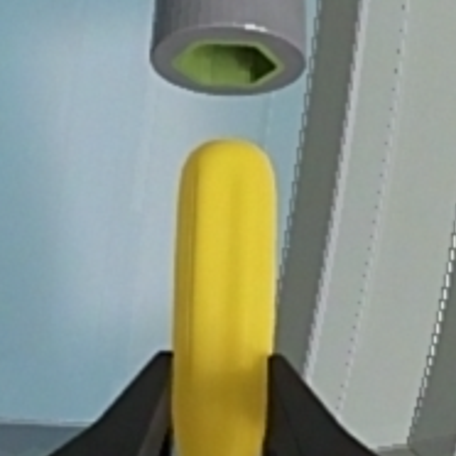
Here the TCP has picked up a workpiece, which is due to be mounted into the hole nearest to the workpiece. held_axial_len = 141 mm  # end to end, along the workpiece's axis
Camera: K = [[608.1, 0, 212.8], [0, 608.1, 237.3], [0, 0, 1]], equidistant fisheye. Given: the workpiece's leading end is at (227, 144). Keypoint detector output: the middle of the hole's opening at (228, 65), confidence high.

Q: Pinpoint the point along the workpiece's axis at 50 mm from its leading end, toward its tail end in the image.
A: (220, 410)

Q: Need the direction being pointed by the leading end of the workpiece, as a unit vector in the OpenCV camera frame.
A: [0.03, -0.99, 0.15]

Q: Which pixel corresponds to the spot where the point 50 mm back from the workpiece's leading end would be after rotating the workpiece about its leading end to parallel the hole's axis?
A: (218, 411)

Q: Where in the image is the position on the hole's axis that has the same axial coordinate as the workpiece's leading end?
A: (225, 146)

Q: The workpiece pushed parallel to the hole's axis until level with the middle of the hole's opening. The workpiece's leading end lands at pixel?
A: (230, 61)

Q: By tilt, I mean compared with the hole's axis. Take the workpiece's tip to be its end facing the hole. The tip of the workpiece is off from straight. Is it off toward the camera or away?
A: toward

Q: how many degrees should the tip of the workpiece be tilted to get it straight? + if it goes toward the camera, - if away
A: -2°

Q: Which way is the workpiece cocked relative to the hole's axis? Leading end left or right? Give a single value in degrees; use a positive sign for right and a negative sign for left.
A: 0

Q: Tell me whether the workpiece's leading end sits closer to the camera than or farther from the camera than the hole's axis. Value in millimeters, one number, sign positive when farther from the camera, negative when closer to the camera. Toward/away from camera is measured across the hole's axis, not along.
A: -1.7
